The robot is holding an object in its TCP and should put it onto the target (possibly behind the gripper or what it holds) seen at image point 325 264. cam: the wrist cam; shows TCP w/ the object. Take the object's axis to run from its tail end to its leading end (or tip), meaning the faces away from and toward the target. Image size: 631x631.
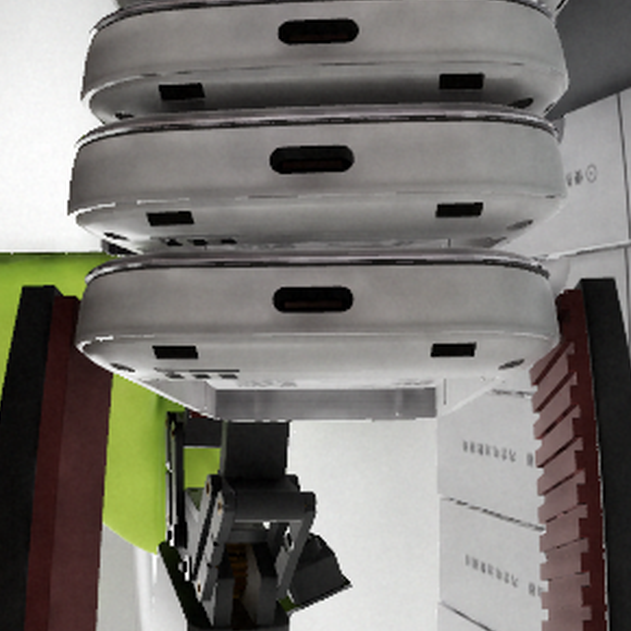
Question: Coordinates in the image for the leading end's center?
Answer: [322, 321]
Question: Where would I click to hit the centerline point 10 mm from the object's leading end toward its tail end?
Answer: [322, 377]
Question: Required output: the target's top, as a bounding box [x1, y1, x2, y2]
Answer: [69, 219, 567, 286]
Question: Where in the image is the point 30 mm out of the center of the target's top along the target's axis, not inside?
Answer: [329, 439]
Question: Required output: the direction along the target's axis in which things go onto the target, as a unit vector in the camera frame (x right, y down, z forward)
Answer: [-0.02, -1.00, 0.08]
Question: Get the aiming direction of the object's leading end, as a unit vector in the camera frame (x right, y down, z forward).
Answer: [0.01, -0.97, 0.24]
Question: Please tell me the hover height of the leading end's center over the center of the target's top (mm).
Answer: 10
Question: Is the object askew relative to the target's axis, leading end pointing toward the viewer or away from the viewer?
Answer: away
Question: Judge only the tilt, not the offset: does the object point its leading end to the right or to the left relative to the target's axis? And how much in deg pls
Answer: 1° right
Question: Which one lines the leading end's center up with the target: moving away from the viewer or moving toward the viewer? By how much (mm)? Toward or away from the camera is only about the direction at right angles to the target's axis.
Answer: Can't tell exactly from this view: somewhere between 15 mm toward and 3 mm away. A closer look or another angle would help.
